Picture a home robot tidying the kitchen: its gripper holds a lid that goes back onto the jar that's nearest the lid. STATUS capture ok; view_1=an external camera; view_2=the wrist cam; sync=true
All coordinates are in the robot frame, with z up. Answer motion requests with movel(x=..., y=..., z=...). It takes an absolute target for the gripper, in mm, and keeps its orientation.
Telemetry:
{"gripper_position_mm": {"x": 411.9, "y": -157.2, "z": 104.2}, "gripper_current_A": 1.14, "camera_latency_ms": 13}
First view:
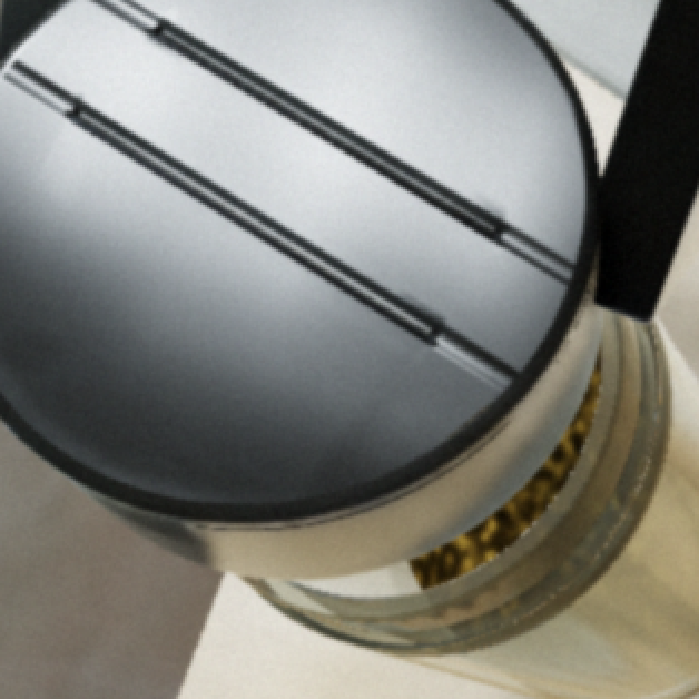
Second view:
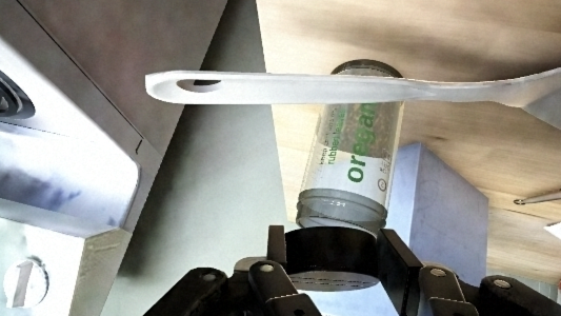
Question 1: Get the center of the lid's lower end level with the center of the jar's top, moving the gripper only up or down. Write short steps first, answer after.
Now at {"x": 411.9, "y": -157.2, "z": 104.2}
Move by {"x": 0.0, "y": 0.0, "z": -7.6}
x: 411.9 + 0.0 = 411.9
y: -157.2 + 0.0 = -157.2
z: 104.2 - 7.6 = 96.6
=> movel(x=411.9, y=-157.2, z=96.6)
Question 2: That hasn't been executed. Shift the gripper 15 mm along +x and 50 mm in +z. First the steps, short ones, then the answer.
Now at {"x": 411.9, "y": -157.2, "z": 104.2}
Move by {"x": 15.0, "y": 0.0, "z": 50.0}
x: 411.9 + 15.0 = 426.9
y: -157.2 + 0.0 = -157.2
z: 104.2 + 50.0 = 154.2
=> movel(x=426.9, y=-157.2, z=154.2)
